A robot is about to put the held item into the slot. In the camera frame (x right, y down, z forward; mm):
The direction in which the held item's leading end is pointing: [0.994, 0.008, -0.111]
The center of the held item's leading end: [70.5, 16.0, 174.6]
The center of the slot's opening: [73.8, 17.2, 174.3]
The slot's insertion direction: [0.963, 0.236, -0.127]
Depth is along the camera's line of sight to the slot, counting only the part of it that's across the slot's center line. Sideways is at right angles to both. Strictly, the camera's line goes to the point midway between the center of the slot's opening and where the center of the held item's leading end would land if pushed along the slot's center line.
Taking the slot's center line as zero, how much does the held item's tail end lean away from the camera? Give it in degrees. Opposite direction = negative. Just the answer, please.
-0.8
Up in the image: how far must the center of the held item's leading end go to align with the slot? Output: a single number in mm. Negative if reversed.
0
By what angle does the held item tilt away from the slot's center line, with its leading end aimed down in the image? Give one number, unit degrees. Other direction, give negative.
-13.2
